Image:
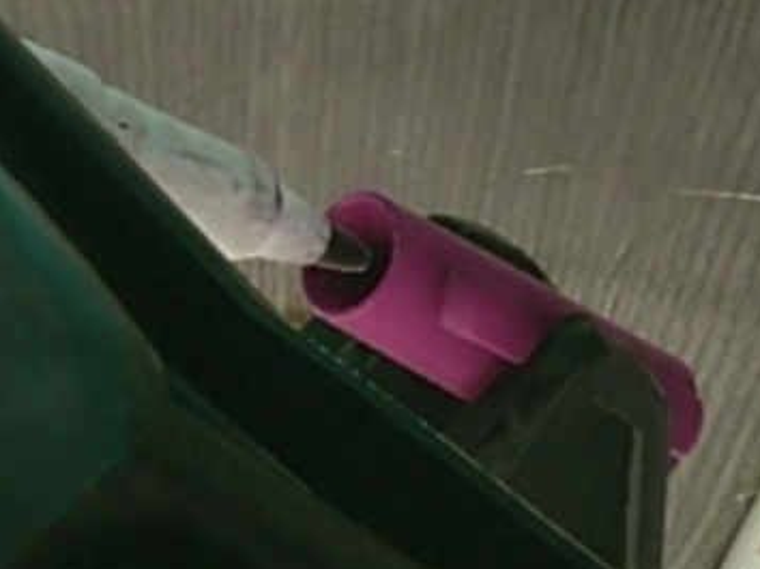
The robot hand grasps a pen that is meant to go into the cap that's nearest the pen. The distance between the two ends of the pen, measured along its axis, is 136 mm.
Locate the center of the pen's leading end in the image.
(364, 260)
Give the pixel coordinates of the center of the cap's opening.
(348, 253)
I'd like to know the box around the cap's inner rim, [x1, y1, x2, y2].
[306, 199, 392, 307]
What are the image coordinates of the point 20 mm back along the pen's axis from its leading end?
(205, 193)
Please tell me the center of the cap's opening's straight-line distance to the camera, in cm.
22.4 cm
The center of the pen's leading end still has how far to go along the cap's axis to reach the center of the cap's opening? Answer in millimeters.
1.5 mm
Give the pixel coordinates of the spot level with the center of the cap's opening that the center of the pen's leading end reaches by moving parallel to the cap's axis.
(376, 266)
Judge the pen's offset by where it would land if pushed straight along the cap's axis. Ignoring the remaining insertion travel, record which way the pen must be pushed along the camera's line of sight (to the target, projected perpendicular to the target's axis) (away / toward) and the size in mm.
Away, 3.5 mm
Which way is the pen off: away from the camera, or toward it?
toward
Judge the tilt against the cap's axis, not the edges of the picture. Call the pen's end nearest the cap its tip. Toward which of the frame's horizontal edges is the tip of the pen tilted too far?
Toward the top edge
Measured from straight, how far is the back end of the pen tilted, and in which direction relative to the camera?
8°, toward the camera
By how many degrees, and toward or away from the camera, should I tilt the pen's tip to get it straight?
8 degrees, toward the camera.
